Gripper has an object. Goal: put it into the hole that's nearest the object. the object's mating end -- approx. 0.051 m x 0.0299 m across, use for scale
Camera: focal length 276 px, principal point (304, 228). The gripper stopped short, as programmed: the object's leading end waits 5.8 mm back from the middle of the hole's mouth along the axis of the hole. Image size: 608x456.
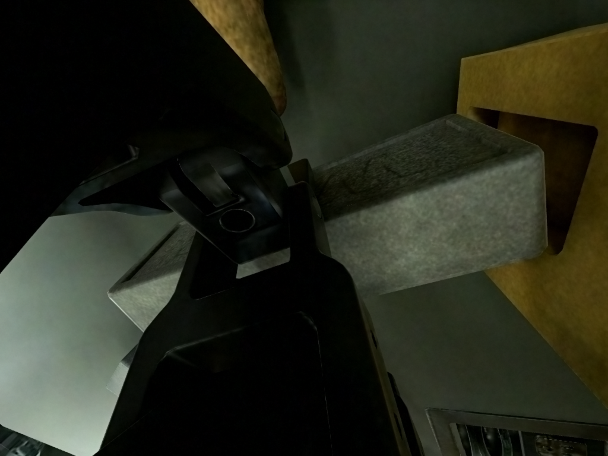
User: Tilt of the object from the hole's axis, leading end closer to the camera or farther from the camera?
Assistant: closer

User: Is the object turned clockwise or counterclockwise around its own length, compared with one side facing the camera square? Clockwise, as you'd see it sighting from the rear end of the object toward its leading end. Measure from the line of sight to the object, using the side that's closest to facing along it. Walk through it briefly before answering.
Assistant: Across its leading end, its midline runs from (490, 122) to (501, 211)
Square to the camera, that would run from (480, 124) to (512, 216)
So it's rolled about 27° clockwise
So: clockwise

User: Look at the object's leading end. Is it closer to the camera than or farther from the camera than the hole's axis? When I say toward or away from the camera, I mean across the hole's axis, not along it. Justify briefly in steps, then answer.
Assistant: Leading end at (496, 170), hole at (504, 169)
Gap along the axis ≈ 5.8 mm
Pushed straight in, it lands at (517, 167)
Its miss has a component of 12.4 px closer to the camera
Scale that way ≈ 2.11 px/mm
Offset = 12.4 / 2.11 = 5.9 mm
So: closer
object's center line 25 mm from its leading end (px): (410, 198)
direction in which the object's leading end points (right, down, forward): [0.91, -0.31, -0.28]
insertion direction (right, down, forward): [0.99, -0.11, -0.11]
